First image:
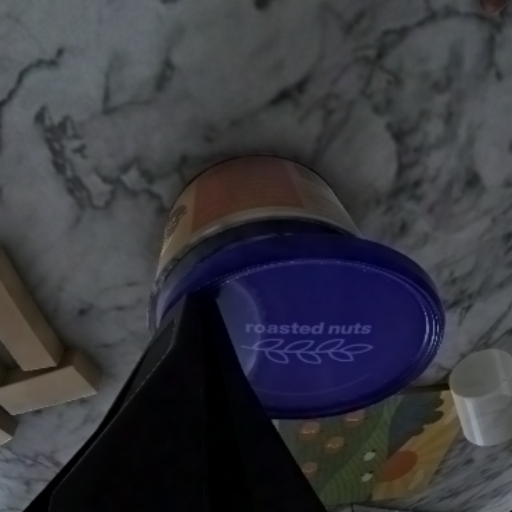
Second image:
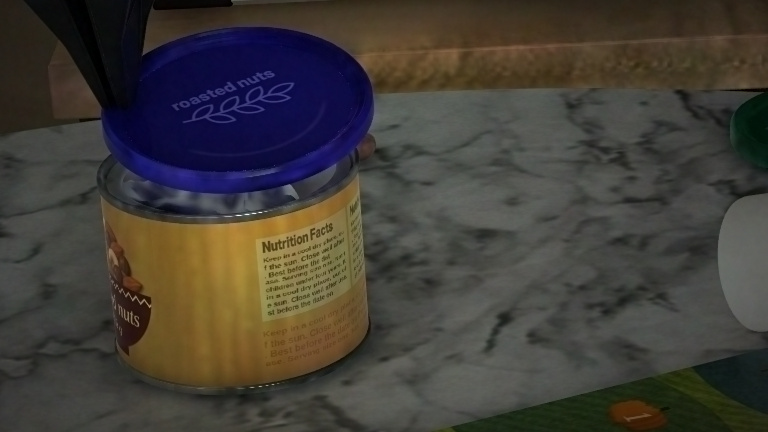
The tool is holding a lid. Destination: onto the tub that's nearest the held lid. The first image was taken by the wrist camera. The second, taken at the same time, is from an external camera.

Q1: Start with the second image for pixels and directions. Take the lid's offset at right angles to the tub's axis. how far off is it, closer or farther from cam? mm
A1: farther, 8.1 mm

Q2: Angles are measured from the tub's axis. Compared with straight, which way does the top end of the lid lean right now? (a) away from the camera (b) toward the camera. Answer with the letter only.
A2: b

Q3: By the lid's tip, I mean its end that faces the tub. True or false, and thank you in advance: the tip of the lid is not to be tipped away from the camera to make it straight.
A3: True

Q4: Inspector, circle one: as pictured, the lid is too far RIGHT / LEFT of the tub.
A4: Right

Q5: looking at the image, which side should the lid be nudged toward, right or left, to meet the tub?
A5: left
